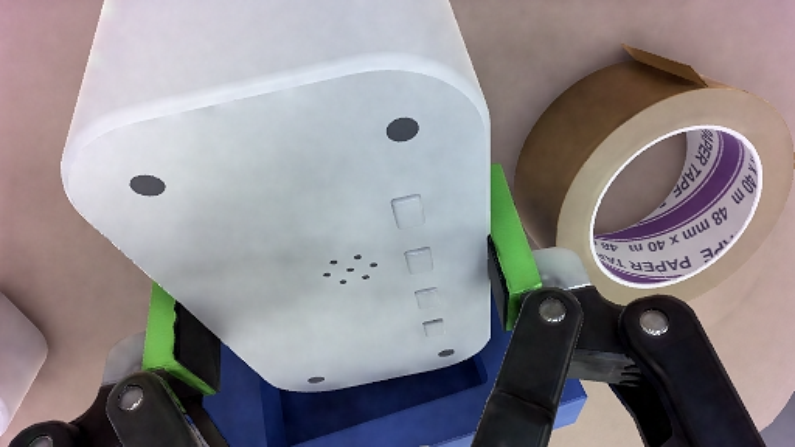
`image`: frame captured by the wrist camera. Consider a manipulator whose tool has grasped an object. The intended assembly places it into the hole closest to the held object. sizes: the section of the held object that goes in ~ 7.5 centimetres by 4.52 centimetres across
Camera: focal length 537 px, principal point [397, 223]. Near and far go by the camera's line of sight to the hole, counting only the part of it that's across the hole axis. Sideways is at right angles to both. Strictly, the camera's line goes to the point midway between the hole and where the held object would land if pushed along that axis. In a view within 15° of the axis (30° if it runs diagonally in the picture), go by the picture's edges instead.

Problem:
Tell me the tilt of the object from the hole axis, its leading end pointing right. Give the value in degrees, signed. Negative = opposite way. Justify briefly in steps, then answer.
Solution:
Leading end at [379, 322]
50 mm back along its center line: [351, 256]
If it were straight, that would be at [352, 253]
The difference has a component of 2.2 px left
At about 3.34 px/mm, that's 2.2 / 3.34 = 0.7 mm
Its rear end leans asin(0.7 / 50) = 1° that way, so its leading end points right
Final answer: 1
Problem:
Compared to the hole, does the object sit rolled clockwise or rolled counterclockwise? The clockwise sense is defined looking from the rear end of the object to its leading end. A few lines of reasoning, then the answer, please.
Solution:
Across its leading end, its midline runs from [316, 335] to [442, 309]
Matched to the hole, that would run from [317, 342] to [440, 302]
So it's rolled about 7° clockwise
Final answer: clockwise
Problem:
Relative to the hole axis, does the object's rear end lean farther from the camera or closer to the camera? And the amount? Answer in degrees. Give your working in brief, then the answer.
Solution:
Leading end at [379, 322]
50 mm back along its center line: [351, 256]
If it were straight, that would be at [352, 253]
The difference has a component of 2.1 px closer to the camera
At about 2.76 px/mm, that's 2.1 / 2.76 = 0.8 mm
Its rear end leans asin(0.8 / 50) = 1° that way, so its leading end points farther from the camera
Final answer: closer, 1°
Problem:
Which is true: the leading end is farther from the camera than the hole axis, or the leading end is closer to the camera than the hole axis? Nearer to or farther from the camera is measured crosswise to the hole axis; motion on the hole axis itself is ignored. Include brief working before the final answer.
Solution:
Leading end at [379, 322], hole at [363, 350]
Gap along the axis ≈ 4.2 mm
Pushed straight in, it lands at [381, 326]
Its miss has a component of 14.1 px farther from the camera
Scale that way ≈ 2.43 px/mm
Offset = 14.1 / 2.43 = 5.8 mm
Final answer: farther
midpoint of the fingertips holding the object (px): [333, 195]
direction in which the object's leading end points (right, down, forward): [0.14, 0.55, 0.82]
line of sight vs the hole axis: 24°
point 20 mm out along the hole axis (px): [352, 329]
